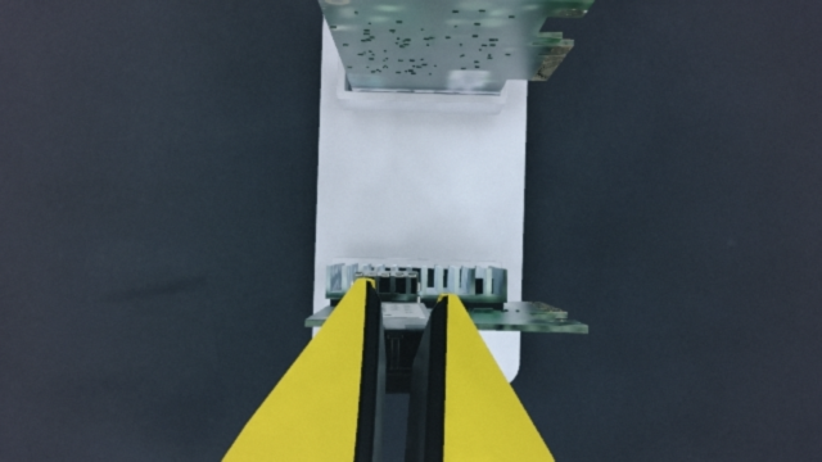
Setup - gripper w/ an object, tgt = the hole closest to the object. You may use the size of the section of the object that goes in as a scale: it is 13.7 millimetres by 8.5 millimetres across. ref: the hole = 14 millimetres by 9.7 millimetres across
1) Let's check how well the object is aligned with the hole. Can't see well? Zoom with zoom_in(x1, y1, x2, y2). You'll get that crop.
zoom_in(310, 260, 480, 430)
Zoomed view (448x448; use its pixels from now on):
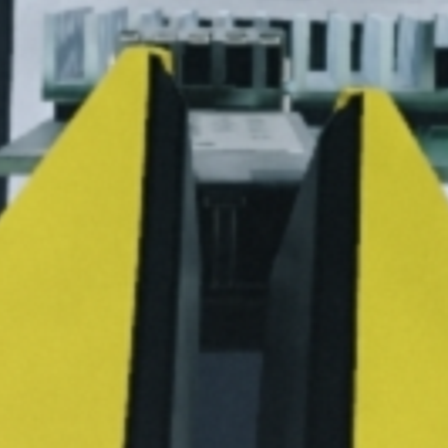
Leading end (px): x=215, y=162
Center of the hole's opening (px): x=198, y=101
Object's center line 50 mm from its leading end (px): x=222, y=239
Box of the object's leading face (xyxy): [129, 109, 299, 216]
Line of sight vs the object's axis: 5°
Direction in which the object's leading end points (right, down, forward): [-0.03, 0.01, 1.00]
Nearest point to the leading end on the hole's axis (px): x=195, y=105
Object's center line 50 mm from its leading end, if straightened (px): x=193, y=227
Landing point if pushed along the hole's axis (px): x=217, y=156

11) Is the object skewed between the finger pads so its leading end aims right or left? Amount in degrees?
Right, 1°

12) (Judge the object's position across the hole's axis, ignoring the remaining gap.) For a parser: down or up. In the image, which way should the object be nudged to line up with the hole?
up

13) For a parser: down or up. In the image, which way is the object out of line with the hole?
down

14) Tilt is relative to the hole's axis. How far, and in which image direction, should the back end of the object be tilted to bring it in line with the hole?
2° to the left

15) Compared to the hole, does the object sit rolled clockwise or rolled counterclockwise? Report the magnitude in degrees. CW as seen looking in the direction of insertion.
0°

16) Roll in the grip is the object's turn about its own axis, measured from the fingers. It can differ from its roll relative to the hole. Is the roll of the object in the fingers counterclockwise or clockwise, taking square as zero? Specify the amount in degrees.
Counterclockwise, 5°

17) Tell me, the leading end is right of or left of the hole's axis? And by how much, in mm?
Right, 1.6 mm

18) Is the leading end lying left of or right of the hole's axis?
Right

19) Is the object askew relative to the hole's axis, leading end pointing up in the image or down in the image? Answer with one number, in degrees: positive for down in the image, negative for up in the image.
-1
